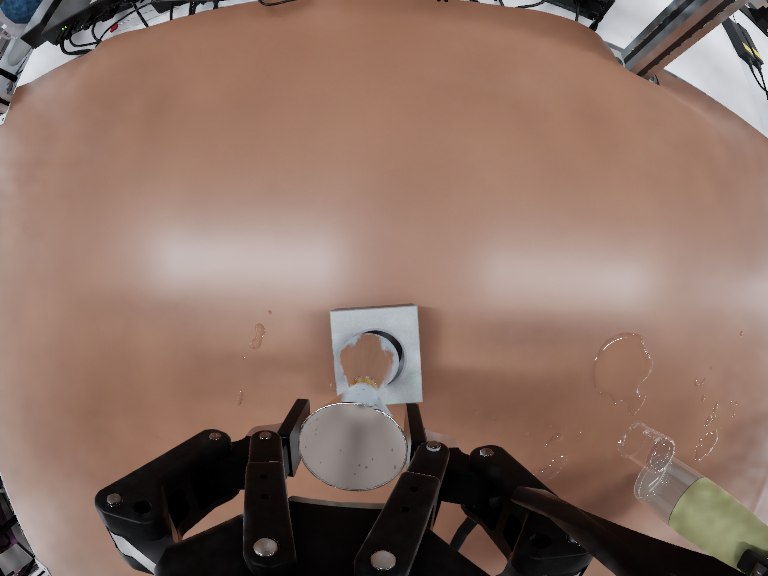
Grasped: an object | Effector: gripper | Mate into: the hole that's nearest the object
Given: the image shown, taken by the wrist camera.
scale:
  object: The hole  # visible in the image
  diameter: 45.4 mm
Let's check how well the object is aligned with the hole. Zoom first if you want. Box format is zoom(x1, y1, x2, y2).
zoom(260, 270, 460, 470)
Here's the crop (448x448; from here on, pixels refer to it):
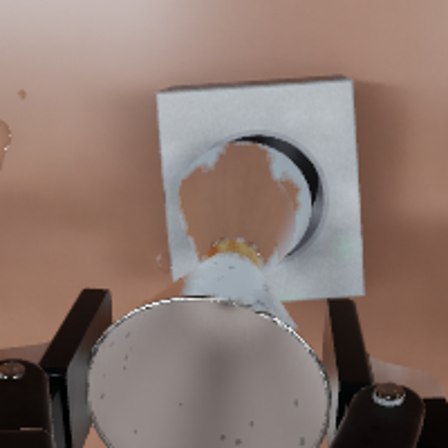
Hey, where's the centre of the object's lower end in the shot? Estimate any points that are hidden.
[244, 205]
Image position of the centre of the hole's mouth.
[258, 200]
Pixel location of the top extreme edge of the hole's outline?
[257, 135]
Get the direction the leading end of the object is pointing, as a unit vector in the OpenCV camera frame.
[0.02, -0.12, 0.99]
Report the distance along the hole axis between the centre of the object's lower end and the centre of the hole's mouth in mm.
Unclear from nearly end-on: about 0 to 14 mm. A look from the side would settle it.
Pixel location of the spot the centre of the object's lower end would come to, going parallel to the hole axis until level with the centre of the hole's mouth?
[245, 199]
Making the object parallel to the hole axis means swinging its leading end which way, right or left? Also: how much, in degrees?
left, 1.3 deg
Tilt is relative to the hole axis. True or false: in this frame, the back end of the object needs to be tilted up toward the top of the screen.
True
